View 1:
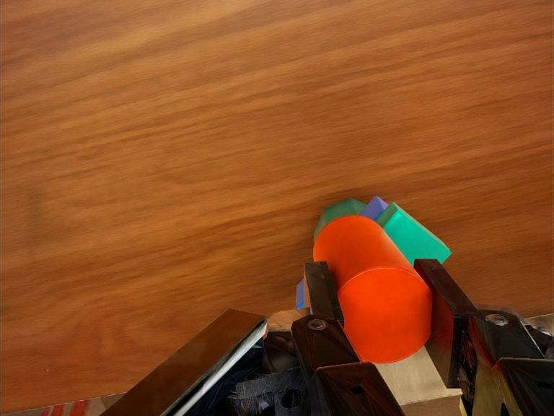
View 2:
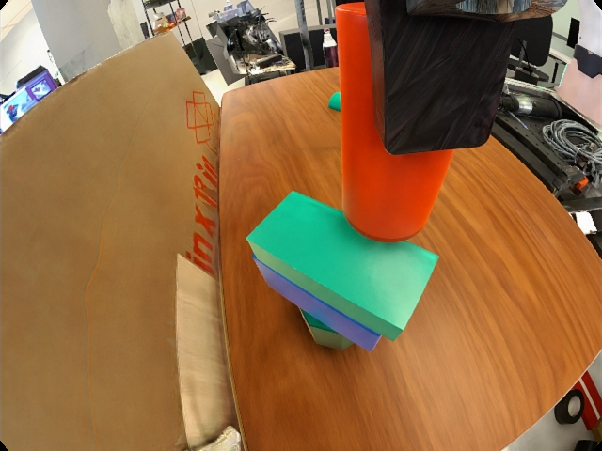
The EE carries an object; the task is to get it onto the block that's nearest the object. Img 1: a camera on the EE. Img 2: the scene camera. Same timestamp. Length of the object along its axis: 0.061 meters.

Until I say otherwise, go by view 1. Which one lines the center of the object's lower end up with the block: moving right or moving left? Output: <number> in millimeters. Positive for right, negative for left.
+5

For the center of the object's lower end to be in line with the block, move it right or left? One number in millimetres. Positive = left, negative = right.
-5

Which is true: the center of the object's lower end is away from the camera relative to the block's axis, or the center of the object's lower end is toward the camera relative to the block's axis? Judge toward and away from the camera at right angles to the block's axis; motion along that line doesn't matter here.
Toward

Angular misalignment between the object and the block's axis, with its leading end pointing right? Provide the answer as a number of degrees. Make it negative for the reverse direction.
-3.3

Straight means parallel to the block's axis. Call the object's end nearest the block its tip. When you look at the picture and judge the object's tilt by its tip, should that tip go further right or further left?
The tip should go further right.

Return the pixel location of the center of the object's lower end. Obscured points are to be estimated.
[351, 251]

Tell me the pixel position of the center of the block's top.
[375, 287]

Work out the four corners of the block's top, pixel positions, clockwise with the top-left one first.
[398, 209], [452, 252], [353, 360], [301, 320]

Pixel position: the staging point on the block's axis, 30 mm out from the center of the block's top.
[386, 320]

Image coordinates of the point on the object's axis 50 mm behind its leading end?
[375, 302]

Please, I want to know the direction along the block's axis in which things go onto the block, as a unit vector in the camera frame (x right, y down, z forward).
[0.05, -0.24, 0.97]

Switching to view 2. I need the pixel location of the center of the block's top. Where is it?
[339, 247]

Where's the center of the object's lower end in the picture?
[385, 206]

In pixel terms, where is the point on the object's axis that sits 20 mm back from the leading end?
[393, 160]

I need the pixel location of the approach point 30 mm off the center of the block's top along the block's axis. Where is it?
[335, 176]

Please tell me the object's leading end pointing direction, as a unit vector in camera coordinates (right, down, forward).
[0.12, 0.58, 0.80]

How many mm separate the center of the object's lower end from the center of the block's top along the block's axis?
6 mm

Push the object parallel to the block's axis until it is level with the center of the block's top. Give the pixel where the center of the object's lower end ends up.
[383, 217]

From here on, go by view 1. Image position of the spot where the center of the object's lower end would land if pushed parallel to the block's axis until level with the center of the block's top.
[349, 246]

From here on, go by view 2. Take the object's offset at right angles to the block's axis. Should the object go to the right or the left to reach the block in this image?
The left

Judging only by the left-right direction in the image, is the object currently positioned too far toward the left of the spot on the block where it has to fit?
No
